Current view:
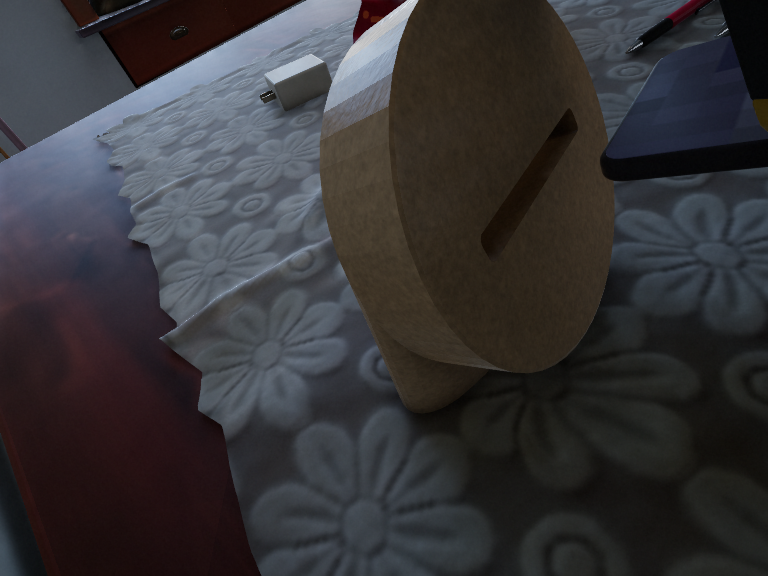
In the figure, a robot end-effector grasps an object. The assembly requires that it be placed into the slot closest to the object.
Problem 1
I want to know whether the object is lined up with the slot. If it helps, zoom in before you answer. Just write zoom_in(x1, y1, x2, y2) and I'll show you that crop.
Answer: zoom_in(398, 0, 768, 370)
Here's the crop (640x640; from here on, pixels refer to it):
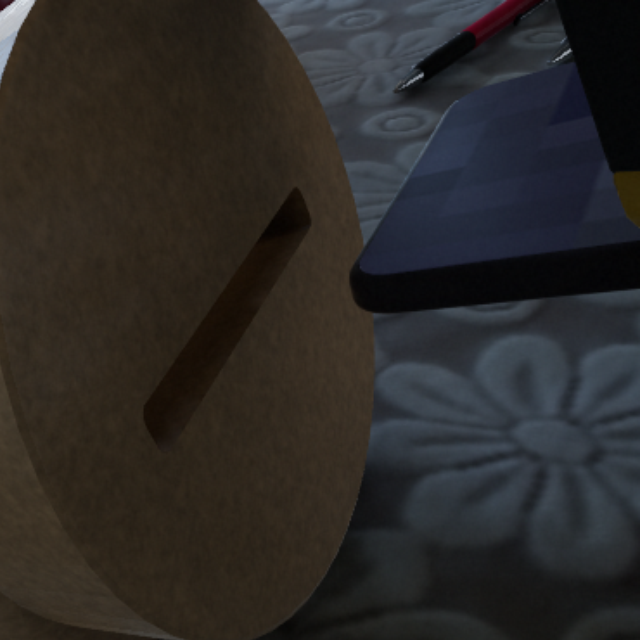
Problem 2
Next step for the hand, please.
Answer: Tilt the object's rear end 6 degrees up in the image, pivoting on its leading end. Shift the object 12.1 mm down in the image and 24.4 mm toward the camera. Then guide it straight in.
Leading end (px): [402, 194]
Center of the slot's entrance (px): [238, 304]
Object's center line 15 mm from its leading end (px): [496, 175]
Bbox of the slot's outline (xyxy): [145, 187, 309, 453]
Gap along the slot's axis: 23.5 mm
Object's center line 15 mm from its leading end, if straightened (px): [495, 166]
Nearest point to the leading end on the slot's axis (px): [362, 275]
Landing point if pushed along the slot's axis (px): [284, 229]
